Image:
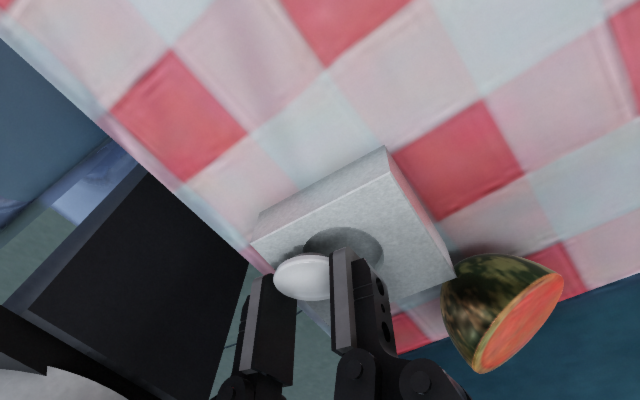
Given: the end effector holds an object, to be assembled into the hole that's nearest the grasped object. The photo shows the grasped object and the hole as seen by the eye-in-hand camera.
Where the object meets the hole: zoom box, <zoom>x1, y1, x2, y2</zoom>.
<zoom>200, 100, 470, 370</zoom>
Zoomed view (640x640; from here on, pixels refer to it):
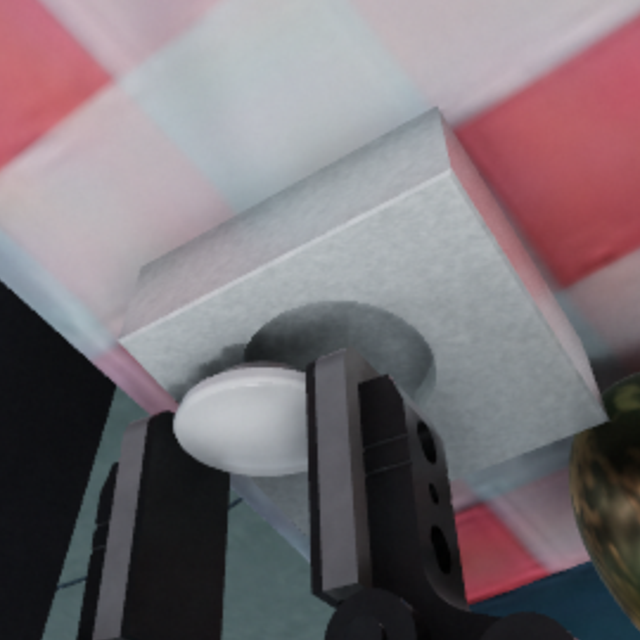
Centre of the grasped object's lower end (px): (264, 393)
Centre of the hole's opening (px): (337, 378)
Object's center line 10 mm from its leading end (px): (263, 446)
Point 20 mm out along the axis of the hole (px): (337, 468)
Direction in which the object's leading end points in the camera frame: [0.00, -0.73, 0.68]
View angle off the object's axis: 57 deg
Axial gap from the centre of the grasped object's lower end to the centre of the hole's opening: 3 mm
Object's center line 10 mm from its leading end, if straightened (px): (260, 437)
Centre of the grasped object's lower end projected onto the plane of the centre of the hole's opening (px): (265, 383)
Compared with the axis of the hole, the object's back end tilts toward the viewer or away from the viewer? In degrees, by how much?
Away, 14 deg
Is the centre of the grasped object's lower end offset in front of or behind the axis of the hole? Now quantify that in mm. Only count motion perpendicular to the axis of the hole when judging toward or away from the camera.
Behind, 2 mm
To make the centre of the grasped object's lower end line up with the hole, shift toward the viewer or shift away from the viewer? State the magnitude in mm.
Toward, 2 mm
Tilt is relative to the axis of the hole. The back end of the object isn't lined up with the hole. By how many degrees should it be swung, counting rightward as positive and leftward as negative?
-3°
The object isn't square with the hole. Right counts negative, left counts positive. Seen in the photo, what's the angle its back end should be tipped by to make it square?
3°
